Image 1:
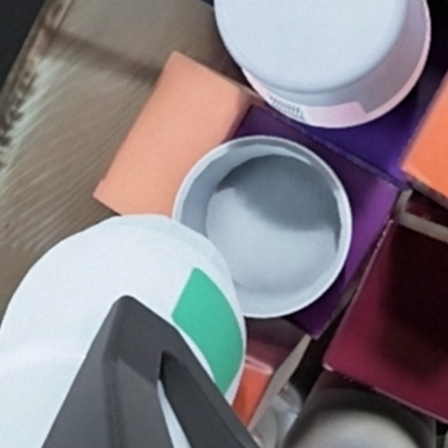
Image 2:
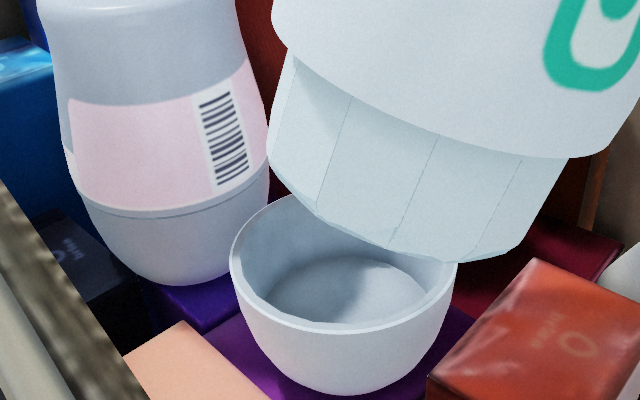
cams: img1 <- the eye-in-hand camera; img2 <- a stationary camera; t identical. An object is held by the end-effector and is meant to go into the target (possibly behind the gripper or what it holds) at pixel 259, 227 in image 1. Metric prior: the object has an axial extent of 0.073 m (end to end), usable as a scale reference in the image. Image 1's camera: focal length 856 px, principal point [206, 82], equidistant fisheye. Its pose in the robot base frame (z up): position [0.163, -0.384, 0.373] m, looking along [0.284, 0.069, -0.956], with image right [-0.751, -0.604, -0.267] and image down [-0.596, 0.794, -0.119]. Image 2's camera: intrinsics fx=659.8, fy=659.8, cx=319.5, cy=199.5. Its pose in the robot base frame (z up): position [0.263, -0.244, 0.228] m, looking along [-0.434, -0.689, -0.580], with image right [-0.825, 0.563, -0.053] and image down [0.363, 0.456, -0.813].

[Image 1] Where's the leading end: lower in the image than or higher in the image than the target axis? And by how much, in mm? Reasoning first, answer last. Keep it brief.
Leading end at [147, 295], target at [259, 227]
Gap along the axis ≈ 36.7 mm
Pushed straight in, it lands at [188, 281]
Its miss has a component of 55.4 px down in the image
Scale that way ≈ 3.36 px/mm
Offset = 55.4 / 3.36 = 16.5 mm
Final answer: lower, 16.5 mm
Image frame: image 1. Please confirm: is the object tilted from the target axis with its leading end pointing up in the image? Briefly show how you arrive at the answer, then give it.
Leading end at [147, 295]
10 mm back along its center line: [139, 312]
If it were straight, that would be at [133, 300]
The difference has a component of 12.0 px down in the image
At about 3.97 px/mm, that's 12.0 / 3.97 = 3.0 mm
Its rear end leans asin(3.0 / 10) = 17° that way, so its leading end points up in the image
Final answer: yes
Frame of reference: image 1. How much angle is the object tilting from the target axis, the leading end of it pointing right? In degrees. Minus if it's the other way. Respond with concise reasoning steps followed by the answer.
Leading end at [147, 295]
10 mm back along its center line: [139, 312]
If it were straight, that would be at [133, 300]
The difference has a component of 4.9 px right
At about 3.82 px/mm, that's 4.9 / 3.82 = 1.3 mm
Its rear end leans asin(1.3 / 10) = 7° that way, so its leading end points left
Final answer: -7
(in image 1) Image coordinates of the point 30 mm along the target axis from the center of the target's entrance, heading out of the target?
[235, 232]
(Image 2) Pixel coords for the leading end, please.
[395, 175]
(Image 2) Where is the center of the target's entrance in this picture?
[342, 248]
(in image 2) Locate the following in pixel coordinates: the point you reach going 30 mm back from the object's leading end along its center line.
[464, 7]
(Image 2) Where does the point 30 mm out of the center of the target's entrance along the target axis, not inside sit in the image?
[338, 137]
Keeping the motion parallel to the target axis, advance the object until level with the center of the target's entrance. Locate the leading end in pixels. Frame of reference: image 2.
[393, 326]
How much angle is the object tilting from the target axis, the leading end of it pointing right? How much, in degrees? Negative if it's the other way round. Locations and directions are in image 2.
-19
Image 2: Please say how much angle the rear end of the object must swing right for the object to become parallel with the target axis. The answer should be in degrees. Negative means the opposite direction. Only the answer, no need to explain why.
-19
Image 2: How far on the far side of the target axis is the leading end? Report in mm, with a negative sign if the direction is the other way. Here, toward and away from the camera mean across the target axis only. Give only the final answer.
-24.9
